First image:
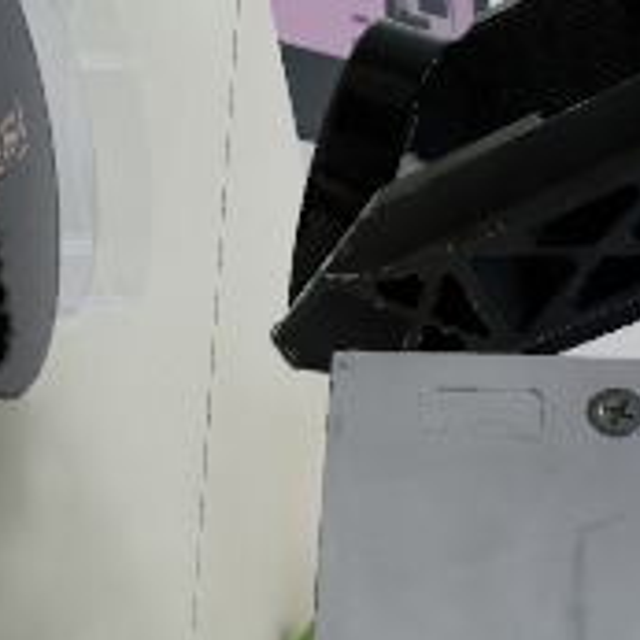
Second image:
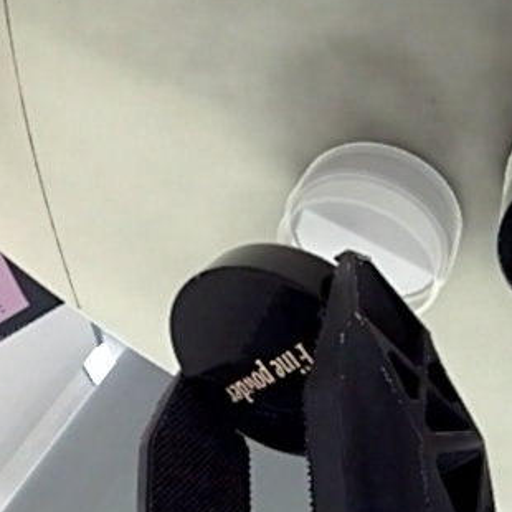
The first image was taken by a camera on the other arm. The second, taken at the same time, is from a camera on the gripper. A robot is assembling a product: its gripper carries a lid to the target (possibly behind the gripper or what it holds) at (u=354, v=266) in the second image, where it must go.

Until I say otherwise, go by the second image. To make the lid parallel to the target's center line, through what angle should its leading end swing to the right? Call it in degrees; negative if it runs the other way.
-6

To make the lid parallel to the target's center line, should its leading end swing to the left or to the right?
left

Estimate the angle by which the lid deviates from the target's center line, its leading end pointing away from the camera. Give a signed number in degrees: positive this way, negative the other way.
17

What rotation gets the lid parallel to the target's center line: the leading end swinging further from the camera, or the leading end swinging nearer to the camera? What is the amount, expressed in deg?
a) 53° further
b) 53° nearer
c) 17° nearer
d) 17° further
c

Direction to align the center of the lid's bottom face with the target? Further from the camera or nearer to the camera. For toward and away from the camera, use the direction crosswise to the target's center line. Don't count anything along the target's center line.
further

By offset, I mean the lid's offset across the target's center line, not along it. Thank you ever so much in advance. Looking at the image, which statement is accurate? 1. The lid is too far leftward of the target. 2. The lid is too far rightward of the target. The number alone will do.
1

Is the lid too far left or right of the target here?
left
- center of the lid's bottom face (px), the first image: (344, 197)
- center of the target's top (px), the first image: (116, 150)
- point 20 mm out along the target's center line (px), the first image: (252, 148)
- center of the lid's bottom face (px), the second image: (290, 345)
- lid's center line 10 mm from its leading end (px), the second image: (269, 372)
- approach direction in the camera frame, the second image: [0.46, -0.63, 0.63]
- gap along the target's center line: 33 mm
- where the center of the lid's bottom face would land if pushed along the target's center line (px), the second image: (342, 247)
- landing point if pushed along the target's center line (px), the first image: (123, 199)
